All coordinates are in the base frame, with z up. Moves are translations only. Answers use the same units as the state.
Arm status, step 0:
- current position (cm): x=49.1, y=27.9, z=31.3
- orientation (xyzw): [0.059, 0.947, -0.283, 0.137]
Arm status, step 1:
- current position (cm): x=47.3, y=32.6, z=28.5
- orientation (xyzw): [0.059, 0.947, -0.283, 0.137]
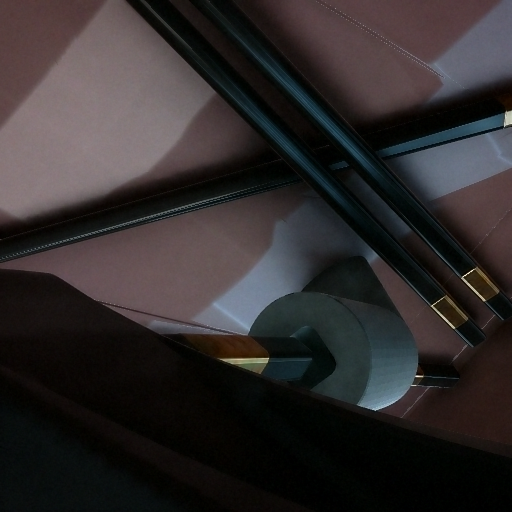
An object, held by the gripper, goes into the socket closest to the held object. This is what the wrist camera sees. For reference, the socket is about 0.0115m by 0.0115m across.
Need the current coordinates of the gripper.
x=47.3, y=32.6, z=28.5
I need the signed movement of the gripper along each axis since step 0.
x=-1.8, y=4.7, z=-2.8
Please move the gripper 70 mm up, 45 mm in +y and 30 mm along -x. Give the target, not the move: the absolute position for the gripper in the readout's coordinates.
x=44.3, y=37.1, z=35.5
